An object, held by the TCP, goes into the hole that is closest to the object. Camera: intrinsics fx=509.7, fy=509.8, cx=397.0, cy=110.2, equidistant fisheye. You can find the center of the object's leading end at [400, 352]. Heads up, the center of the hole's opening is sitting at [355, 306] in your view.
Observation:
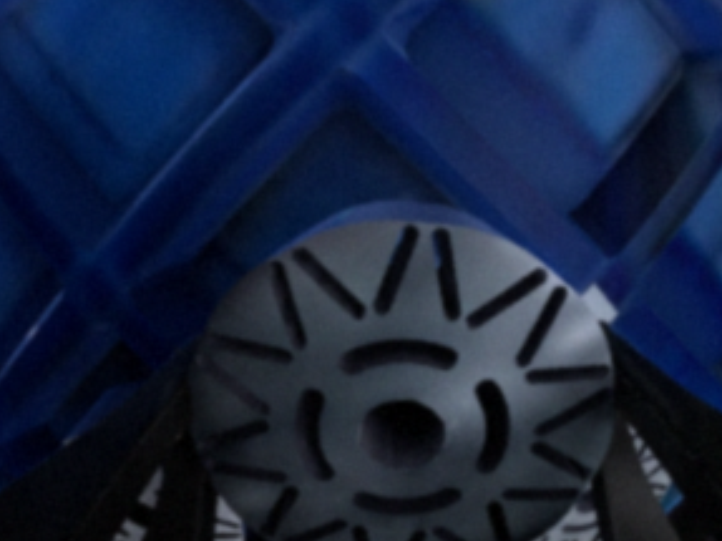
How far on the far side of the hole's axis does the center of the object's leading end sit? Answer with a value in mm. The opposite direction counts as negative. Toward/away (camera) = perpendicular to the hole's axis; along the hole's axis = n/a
2.4
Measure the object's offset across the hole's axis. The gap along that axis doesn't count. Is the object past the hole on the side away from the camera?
Yes
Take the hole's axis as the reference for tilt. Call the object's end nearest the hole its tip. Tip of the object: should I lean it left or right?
Left.
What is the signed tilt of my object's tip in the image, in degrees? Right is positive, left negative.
6°
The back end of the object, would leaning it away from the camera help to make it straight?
Yes
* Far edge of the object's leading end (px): [424, 474]
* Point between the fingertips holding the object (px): [400, 356]
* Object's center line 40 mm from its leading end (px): [402, 434]
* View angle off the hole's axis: 20°
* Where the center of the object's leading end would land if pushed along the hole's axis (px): [387, 308]
